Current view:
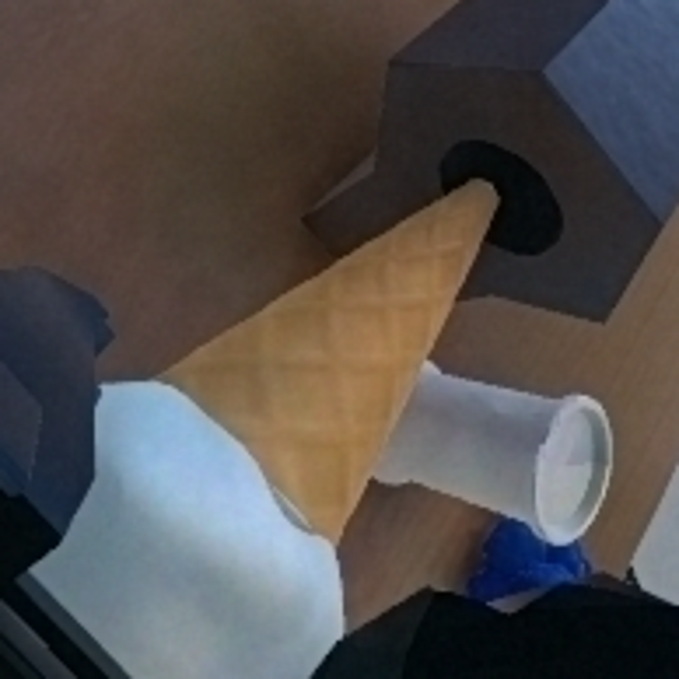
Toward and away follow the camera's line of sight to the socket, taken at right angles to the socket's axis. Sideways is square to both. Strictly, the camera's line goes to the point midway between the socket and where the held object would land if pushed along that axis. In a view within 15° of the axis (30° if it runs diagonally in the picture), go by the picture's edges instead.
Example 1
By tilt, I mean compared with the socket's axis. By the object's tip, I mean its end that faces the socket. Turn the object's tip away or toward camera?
away
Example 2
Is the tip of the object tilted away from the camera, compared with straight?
No
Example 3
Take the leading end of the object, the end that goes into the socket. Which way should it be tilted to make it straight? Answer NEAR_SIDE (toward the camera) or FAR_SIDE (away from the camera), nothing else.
FAR_SIDE
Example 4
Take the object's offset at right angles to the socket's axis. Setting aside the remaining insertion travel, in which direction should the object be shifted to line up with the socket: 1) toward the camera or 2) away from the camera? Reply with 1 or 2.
2
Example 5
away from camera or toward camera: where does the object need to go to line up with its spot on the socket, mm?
away from camera, 5.5 mm
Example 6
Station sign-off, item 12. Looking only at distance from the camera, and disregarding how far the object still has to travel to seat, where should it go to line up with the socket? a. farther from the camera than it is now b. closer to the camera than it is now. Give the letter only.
a
